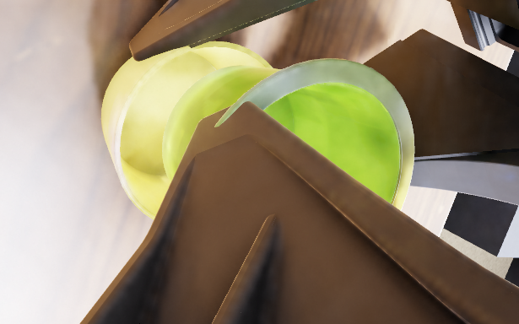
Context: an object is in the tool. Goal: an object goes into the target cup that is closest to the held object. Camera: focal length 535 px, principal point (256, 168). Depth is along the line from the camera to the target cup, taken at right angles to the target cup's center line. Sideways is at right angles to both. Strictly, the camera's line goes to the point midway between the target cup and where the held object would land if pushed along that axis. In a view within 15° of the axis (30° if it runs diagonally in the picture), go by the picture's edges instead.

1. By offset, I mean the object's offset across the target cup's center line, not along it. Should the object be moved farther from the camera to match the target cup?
No
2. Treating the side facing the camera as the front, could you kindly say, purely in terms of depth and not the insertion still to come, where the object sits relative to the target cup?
Behind it
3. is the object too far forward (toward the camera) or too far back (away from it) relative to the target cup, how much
too far back, 1.2 mm
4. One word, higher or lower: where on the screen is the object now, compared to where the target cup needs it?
higher
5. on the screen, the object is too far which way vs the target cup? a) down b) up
b
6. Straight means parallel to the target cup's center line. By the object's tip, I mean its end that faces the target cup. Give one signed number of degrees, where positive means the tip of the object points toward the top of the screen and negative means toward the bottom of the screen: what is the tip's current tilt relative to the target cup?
2.5
